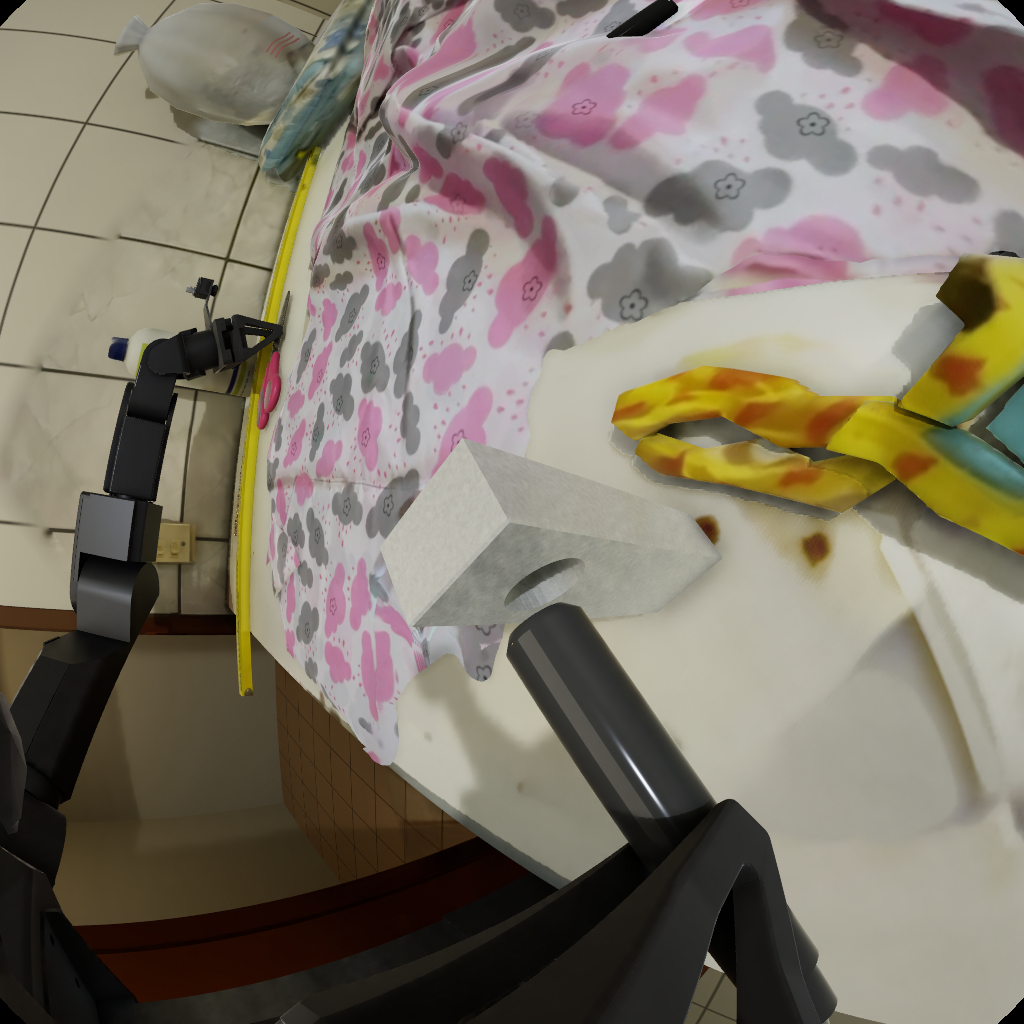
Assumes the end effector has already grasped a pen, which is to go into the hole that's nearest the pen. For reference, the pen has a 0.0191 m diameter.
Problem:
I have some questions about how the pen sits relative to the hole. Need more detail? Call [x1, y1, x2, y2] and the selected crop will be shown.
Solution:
[470, 470, 950, 950]
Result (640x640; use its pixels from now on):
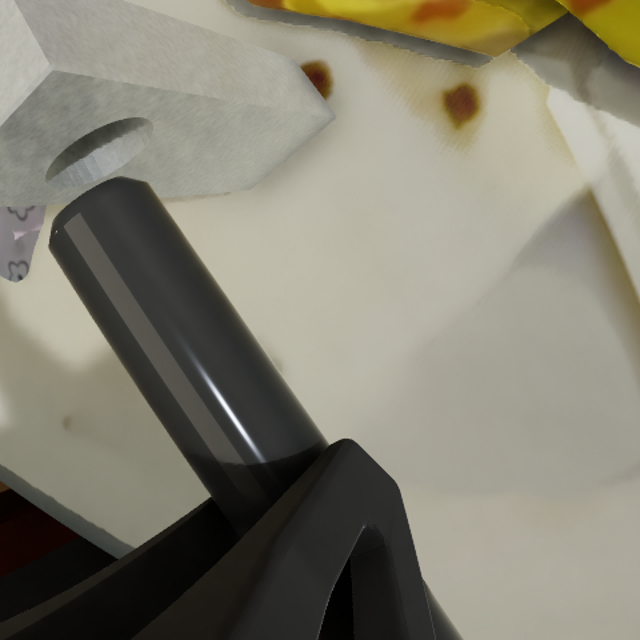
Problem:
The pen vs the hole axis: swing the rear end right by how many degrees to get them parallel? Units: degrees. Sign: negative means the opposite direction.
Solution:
-5
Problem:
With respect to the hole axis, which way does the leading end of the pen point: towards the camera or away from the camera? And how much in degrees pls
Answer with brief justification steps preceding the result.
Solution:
If it were straight, the pen would be seen about 71° from end-on
It's seen about 77° from end-on
Its rear end leans 77 - 71 = 6° away from the camera, so its leading end points towards the camera
Answer: Towards, 6 deg
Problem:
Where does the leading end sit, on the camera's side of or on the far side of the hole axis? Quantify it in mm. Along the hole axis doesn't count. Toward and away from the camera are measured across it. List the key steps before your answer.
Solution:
Leading end at (89, 201), hole at (100, 154)
Gap along the axis ≈ 7.6 mm
Pushed straight in, it lands at (69, 163)
Its miss has a component of 7.3 px towards the camera
Scale that way ≈ 2.27 px/mm
Offset = 7.3 / 2.27 = 3.2 mm
Answer: Camera's side, 3.2 mm
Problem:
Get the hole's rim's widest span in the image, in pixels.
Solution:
121 px
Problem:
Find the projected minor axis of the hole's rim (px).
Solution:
45 px
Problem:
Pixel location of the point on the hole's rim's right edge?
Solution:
(153, 125)
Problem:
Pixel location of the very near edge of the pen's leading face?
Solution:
(82, 191)
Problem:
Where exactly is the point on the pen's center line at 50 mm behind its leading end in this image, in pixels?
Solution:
(262, 458)
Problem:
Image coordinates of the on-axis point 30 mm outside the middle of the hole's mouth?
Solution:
(186, 308)
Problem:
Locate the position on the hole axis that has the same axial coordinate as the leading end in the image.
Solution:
(121, 191)
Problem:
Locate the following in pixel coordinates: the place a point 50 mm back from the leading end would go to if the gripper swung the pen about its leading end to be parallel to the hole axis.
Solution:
(241, 479)
